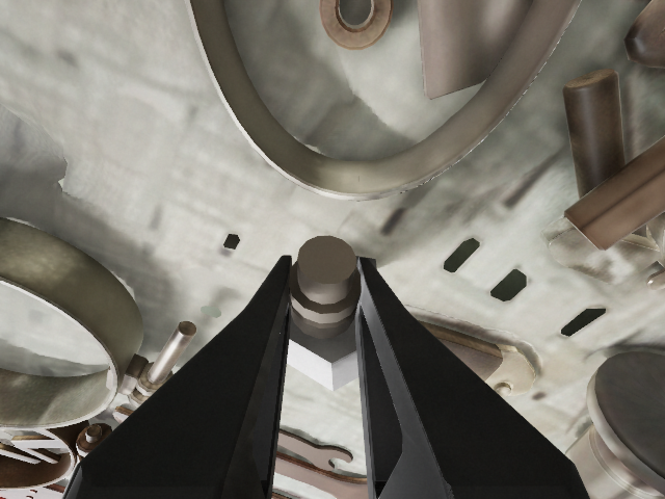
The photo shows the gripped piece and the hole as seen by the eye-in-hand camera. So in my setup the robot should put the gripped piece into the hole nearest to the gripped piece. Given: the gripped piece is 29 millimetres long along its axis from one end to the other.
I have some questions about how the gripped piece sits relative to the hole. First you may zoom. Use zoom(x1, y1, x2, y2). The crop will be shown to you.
zoom(230, 220, 440, 430)
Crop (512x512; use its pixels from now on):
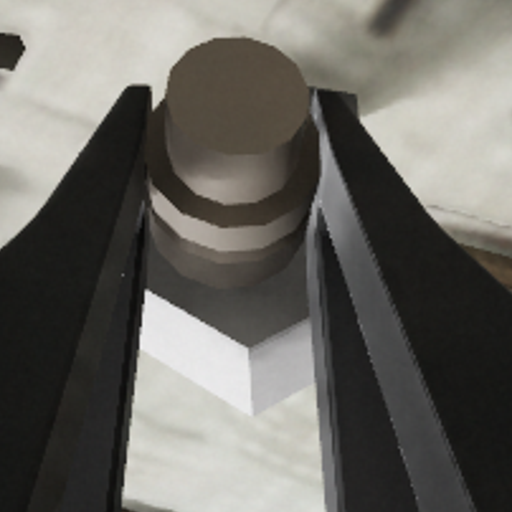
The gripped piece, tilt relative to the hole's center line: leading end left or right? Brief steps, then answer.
Leading end at (227,213)
20 mm back along its center line: (235,135)
If it were straight, that would be at (220,122)
The difference has a component of 14.6 px right
At about 8.43 px/mm, that's 14.6 / 8.43 = 1.7 mm
Its tail end leans asin(1.7 / 20) = 5° that way, so its leading end points left
=> Left
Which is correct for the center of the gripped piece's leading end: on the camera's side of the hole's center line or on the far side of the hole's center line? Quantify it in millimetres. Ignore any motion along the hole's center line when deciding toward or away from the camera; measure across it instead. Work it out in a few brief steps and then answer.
Leading end at (227,213), hole at (252,213)
Gap along the axis ≈ 4.0 mm
Pushed straight in, it lands at (228,228)
Its miss has a component of 13.3 px towards the camera
Scale that way ≈ 6.12 px/mm
Offset = 13.3 / 6.12 = 2.2 mm
=> Camera's side, 2.2 mm
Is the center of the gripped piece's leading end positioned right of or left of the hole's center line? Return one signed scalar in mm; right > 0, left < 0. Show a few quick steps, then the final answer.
Leading end at (227,213), hole at (252,213)
Gap along the axis ≈ 4.0 mm
Pushed straight in, it lands at (228,228)
Its miss has a component of 24.6 px left
Scale that way ≈ 7.11 px/mm
Offset = 24.6 / 7.11 = 3.5 mm
=> -3.5
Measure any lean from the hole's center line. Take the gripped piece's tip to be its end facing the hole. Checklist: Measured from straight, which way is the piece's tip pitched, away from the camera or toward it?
The tip is pitched 6° away from the camera.
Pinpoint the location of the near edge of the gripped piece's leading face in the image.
(230,289)
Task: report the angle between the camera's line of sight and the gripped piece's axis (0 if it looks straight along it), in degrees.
27 deg
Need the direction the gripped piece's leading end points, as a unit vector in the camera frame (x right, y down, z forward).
[-0.07, 0.59, 0.81]
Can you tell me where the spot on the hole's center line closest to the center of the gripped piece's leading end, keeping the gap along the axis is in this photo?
(251,197)
